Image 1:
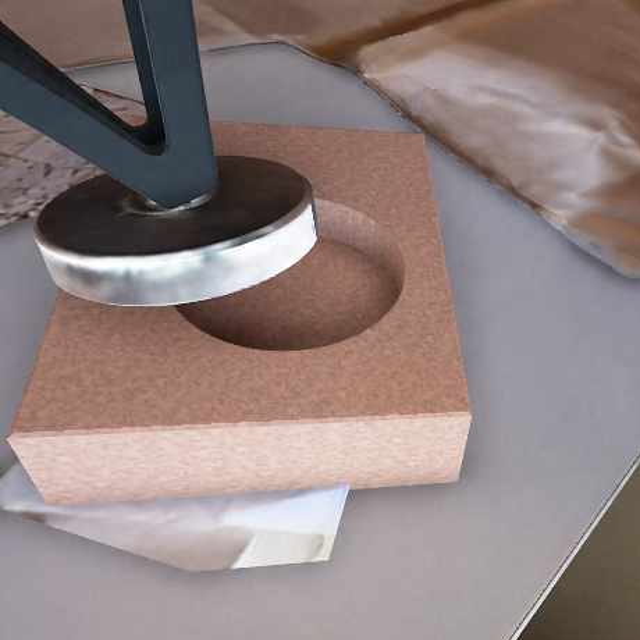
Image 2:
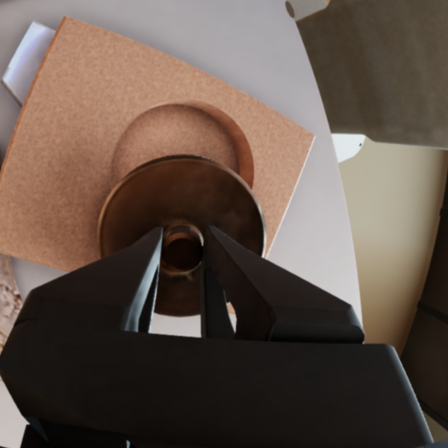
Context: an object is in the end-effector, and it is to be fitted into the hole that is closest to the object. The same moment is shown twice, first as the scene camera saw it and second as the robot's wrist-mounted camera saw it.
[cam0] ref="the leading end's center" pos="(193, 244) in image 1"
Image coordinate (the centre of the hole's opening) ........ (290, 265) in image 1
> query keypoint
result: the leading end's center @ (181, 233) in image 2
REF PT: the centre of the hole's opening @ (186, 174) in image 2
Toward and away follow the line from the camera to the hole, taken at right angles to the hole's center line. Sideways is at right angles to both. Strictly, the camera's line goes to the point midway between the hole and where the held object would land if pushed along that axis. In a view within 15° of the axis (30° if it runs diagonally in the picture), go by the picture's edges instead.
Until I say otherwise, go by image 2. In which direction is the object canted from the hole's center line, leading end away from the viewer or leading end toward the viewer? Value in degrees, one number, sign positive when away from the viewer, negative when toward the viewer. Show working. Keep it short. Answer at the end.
Leading end at (181, 233)
20 mm back along its center line: (182, 247)
If it were straight, that would be at (196, 245)
The difference has a component of 11.3 px toward the viewer
At about 2.43 px/mm, that's 11.3 / 2.43 = 4.7 mm
Its tail end leans asin(4.7 / 20) = 14° that way, so its leading end points away from the viewer
=> +14
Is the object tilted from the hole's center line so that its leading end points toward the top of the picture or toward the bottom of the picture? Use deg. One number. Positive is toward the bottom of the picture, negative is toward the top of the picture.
-9
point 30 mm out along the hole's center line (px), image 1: (284, 185)
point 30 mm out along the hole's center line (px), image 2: (210, 179)
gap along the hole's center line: 11.5 mm
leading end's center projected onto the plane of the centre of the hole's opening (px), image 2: (174, 227)
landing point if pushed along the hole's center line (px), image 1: (199, 274)
